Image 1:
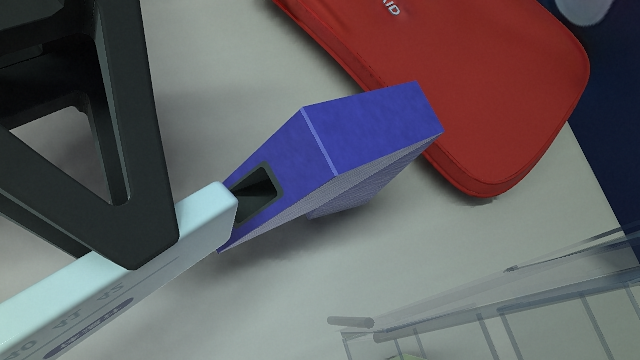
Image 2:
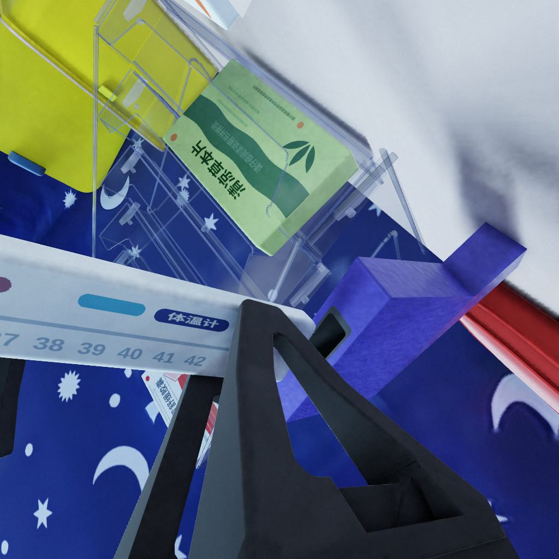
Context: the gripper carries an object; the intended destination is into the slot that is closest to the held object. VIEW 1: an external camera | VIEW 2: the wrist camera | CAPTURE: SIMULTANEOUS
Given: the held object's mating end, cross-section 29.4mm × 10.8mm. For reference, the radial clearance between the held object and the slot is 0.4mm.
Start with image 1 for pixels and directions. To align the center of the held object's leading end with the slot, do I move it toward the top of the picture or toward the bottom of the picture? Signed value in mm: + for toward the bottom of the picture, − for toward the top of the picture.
-1.5

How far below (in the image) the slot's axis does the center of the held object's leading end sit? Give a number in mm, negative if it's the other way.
1.5
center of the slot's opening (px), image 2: (319, 347)

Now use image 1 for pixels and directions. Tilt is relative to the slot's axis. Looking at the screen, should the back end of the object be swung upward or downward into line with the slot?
upward

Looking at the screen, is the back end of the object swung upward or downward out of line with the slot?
downward
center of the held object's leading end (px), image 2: (296, 347)

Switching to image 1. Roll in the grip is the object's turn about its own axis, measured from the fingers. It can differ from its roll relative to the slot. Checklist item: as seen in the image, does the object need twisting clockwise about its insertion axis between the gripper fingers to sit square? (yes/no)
Yes
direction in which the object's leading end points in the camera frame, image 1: [0.68, -0.47, 0.57]
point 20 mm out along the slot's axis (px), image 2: (279, 352)

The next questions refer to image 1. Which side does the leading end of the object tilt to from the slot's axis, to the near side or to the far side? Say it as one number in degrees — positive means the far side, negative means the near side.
-7

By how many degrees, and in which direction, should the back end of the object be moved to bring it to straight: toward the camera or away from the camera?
7°, toward the camera
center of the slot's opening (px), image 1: (248, 195)

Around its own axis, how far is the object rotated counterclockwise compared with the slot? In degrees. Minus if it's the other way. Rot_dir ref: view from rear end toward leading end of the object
16
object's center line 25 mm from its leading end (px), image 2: (241, 338)

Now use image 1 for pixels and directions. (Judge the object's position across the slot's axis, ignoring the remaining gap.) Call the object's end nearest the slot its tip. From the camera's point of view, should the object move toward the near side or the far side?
Toward the far side.

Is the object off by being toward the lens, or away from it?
Toward the lens, 1.4 mm.
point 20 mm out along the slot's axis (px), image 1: (195, 215)
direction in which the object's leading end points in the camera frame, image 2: [0.78, 0.23, 0.58]

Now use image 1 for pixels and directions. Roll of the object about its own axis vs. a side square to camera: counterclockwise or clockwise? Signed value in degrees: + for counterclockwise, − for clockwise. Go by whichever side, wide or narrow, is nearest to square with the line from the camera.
20
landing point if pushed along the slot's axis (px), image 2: (315, 345)
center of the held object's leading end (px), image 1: (226, 209)
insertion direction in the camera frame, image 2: [0.80, 0.02, 0.60]
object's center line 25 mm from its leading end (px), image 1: (155, 253)
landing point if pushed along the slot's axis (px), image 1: (252, 199)

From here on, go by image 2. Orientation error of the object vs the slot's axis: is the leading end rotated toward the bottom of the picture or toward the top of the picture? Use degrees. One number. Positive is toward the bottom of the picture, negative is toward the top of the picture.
12

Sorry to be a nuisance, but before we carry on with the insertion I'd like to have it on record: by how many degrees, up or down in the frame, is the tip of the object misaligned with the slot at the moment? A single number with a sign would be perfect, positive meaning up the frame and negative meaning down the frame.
-12°
